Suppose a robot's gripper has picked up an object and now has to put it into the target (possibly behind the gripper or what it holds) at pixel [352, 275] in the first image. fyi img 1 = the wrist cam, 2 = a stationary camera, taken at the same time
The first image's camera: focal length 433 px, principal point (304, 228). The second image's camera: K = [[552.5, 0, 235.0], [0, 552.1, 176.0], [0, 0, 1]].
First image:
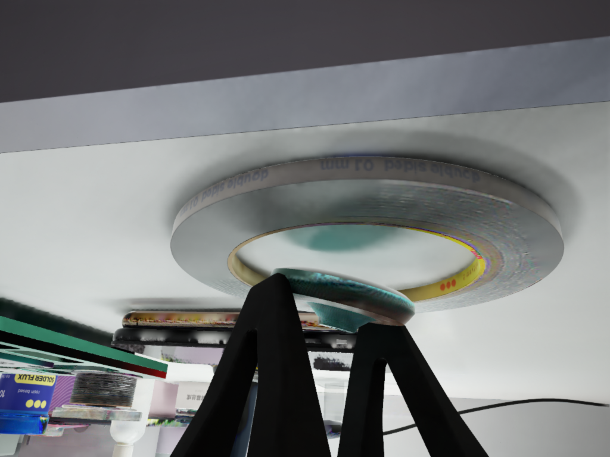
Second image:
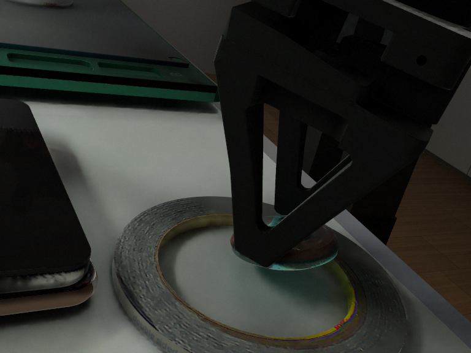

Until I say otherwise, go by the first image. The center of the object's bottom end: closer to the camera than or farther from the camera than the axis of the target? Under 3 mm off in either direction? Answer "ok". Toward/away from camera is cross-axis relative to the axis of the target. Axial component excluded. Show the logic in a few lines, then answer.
The first image: leading end at (343, 282), target at (352, 275)
The second image: leading end at (284, 250), target at (256, 267)
Let g be the gap along the axis, d the offset away from the first image's camera, and s the offset to the right in the first image
s ≈ -2.6 mm
In the first image it looks 2.2 mm out along the axis: 0.95 g + 0.32 d = 2.2
In the second image it looks 8.9 mm across the axis (right is positive): -0.86 d + 0.5 s = 8.9
Solving: g = 6.3 mm, d = -11.9 mm
Answer: closer

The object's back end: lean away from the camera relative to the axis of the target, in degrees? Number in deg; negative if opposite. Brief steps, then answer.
If it were straight, the object would be seen about 73° from end-on
It's seen about 82° from end-on
Its back end leans 82 - 73 = 9° farther from the camera, so its leading end points closer to the camera
Answer: 9

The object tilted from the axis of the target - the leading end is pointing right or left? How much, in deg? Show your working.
Leading end at (343, 282)
10 mm back along its center line: (336, 315)
If it were straight, that would be at (343, 315)
The difference has a component of 7.4 px left
At about 3.43 px/mm, that's 7.4 / 3.43 = 2.2 mm
Its back end leans asin(2.2 / 10) = 13° that way, so its leading end points right
Answer: right, 13°

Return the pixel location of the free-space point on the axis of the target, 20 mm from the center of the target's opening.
(351, 336)

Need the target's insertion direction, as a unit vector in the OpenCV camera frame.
[0.05, -0.91, 0.41]

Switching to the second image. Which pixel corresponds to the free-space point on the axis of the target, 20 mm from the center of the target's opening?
(268, 224)

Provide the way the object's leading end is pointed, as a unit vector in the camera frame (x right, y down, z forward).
[0.00, 0.96, 0.28]

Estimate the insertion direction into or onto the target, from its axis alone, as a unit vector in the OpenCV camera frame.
[-0.23, 0.88, 0.41]

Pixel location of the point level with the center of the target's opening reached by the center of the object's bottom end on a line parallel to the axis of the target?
(280, 263)

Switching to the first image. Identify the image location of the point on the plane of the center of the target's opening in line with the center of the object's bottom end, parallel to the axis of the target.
(344, 262)
